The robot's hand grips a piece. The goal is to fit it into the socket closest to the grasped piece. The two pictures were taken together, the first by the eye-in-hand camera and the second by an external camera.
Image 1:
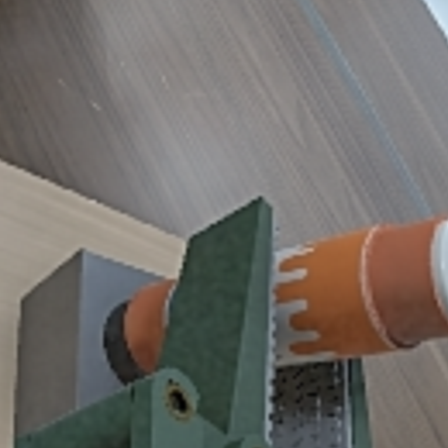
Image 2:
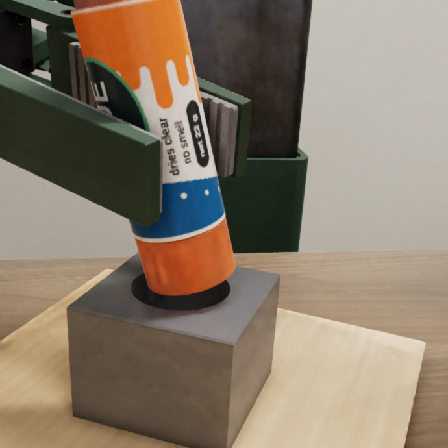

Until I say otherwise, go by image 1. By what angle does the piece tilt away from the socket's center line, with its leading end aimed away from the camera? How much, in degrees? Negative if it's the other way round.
4
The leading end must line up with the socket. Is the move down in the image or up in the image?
down
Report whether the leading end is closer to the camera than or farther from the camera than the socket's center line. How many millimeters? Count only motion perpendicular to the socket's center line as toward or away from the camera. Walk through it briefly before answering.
Image 1: leading end at (162, 331), socket at (148, 349)
Image 2: leading end at (192, 274), socket at (181, 286)
Let g be the gap along the axis, d the offset away from image 1's camera, and s the offset downward in image 1
s ≈ -2.6 mm
In image 1 it looks 5.9 mm out along the axis: 0.67 g + 0.74 d + 0.01 s = 5.9
In image 2 it looks 3.9 mm out along the axis: 0.89 g - 0.43 d - 0.11 s = 3.9
Solving: g = 5.5 mm, d = 3.0 mm
Answer: 3.0 mm farther
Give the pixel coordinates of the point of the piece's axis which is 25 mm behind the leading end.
(224, 319)
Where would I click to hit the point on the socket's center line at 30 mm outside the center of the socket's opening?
(216, 310)
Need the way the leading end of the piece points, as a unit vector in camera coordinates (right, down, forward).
[-0.74, 0.21, 0.64]
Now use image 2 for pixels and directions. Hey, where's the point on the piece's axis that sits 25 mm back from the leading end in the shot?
(173, 197)
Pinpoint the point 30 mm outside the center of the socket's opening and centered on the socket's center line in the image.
(183, 194)
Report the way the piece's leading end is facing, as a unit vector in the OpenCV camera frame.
[0.17, 0.90, 0.41]
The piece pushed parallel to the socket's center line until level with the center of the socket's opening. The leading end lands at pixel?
(191, 290)
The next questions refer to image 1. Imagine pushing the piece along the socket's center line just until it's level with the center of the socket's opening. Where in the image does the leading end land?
(150, 337)
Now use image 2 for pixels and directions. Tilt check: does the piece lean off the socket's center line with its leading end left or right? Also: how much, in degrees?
14 degrees right
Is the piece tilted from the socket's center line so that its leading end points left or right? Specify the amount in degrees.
14 degrees right
